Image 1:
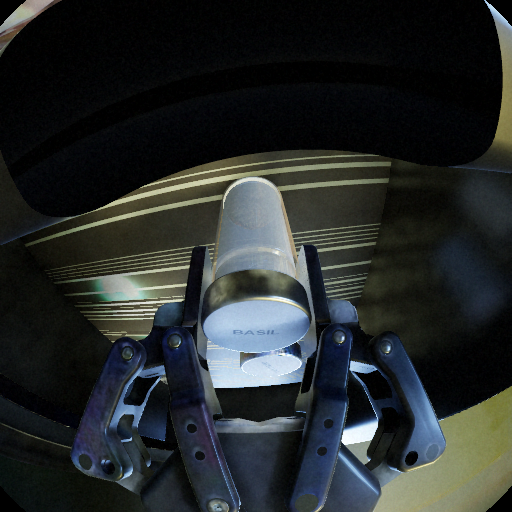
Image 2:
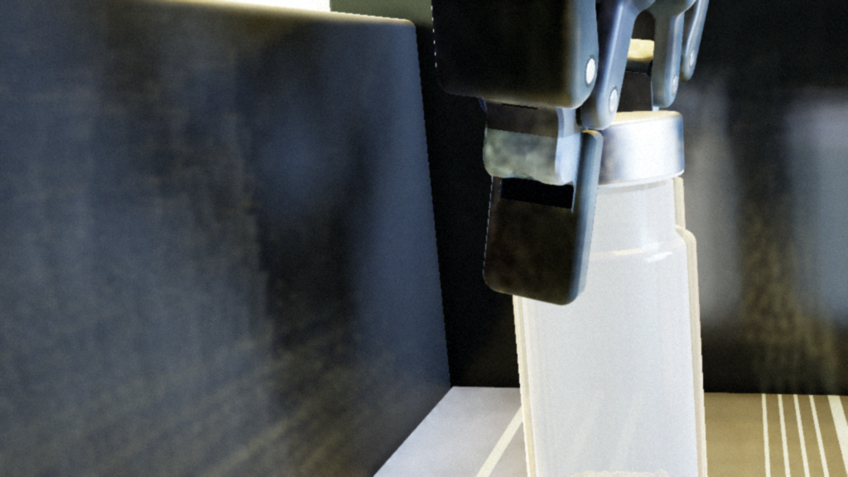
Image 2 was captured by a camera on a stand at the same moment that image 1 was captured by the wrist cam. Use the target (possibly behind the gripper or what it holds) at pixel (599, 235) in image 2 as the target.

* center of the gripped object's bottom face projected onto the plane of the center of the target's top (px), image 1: (254, 279)
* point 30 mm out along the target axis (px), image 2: (591, 108)
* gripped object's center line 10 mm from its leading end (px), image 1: (256, 323)
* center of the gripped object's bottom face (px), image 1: (255, 303)
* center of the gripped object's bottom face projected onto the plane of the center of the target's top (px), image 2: (590, 235)
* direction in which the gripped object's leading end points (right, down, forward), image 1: [-0.04, -0.68, 0.73]
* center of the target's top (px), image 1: (256, 282)
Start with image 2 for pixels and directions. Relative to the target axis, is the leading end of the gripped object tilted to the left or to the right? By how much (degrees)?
0°
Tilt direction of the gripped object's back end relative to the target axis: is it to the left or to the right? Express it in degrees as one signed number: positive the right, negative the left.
0
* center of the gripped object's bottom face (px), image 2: (586, 177)
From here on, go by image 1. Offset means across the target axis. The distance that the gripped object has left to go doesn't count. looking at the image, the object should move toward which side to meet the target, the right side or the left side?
the right side
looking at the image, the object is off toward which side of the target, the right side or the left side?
the left side
